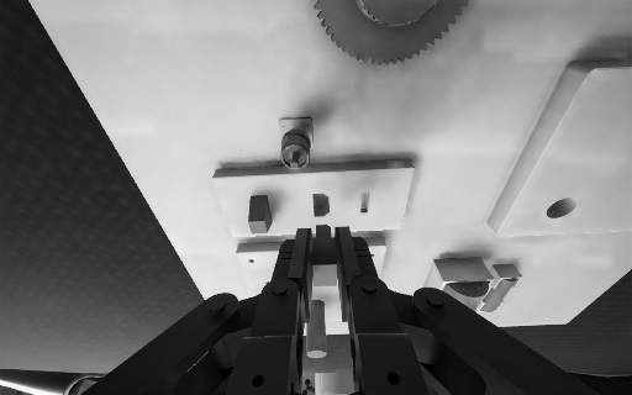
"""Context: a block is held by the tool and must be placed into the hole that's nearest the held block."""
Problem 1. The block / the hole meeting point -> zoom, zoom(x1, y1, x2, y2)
zoom(240, 160, 380, 300)
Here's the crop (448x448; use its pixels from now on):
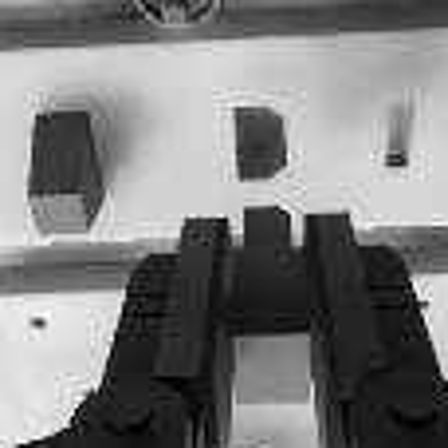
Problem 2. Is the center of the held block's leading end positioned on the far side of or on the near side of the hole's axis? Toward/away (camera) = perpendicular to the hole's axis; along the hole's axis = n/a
Far side
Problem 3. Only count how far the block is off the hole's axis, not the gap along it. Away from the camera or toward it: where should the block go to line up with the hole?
Toward it
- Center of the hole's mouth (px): (261, 144)
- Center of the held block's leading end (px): (267, 236)
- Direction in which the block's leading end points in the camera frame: [0.00, -0.70, 0.72]
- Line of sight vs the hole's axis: 40.0°
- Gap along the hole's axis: 20.8 mm
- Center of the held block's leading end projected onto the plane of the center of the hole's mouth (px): (262, 159)
